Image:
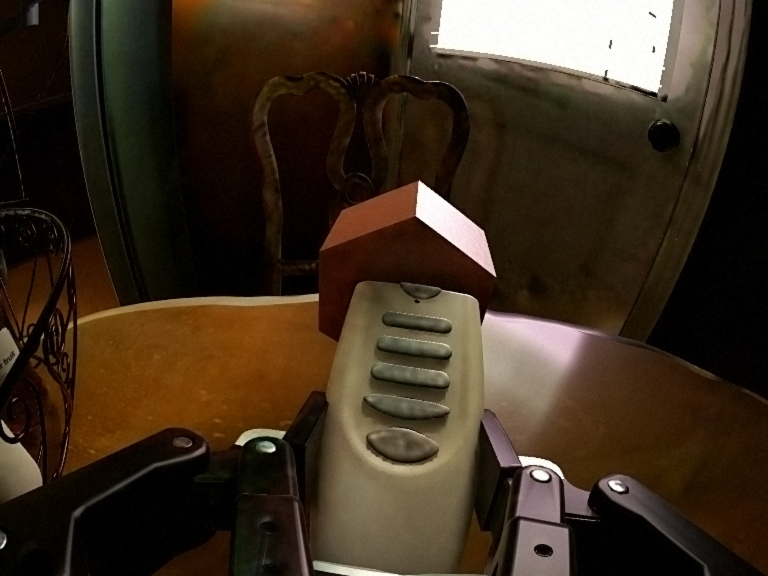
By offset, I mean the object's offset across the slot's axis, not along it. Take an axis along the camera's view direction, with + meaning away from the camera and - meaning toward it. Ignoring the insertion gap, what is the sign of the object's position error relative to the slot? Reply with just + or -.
-
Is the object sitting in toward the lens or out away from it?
in
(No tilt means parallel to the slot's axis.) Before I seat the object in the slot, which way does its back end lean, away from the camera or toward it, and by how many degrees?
Away from the camera, by 15 degrees.
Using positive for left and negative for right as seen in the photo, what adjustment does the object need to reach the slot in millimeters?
+5.7 mm
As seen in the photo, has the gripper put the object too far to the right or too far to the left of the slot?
It has put it too far to the right.
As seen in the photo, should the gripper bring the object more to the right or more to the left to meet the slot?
It should bring it more to the left.
